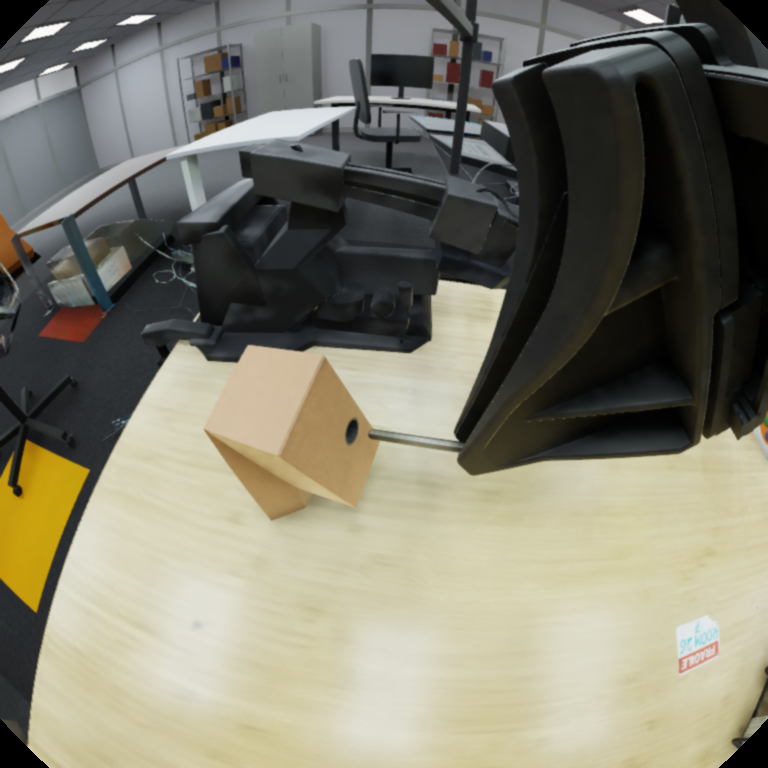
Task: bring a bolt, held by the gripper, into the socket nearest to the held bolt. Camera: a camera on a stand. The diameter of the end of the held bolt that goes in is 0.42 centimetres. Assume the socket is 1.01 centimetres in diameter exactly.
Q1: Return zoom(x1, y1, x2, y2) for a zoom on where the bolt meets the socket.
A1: zoom(320, 380, 460, 520)
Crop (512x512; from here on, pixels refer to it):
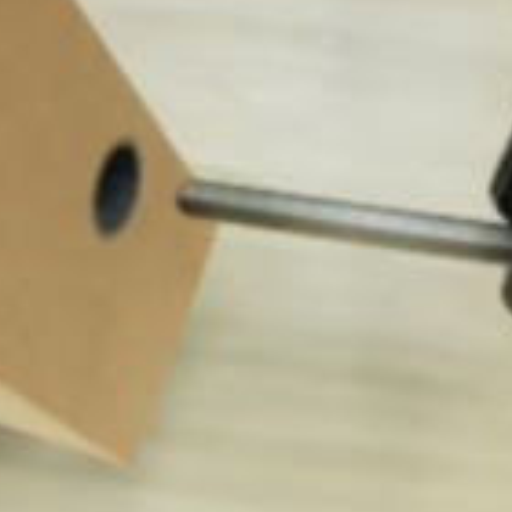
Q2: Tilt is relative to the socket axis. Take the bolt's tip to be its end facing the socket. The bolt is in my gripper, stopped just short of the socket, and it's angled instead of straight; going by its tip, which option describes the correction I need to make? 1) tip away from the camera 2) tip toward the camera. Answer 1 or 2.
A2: 2
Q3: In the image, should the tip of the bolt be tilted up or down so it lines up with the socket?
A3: up
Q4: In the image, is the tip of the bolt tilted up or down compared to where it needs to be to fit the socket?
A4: down
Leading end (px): (182, 196)
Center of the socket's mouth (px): (117, 188)
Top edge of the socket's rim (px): (127, 144)
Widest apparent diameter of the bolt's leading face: 38 px
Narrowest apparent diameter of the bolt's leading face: 16 px
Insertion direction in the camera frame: [-0.92, -0.15, 0.37]
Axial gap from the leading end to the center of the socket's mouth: 8.1 mm
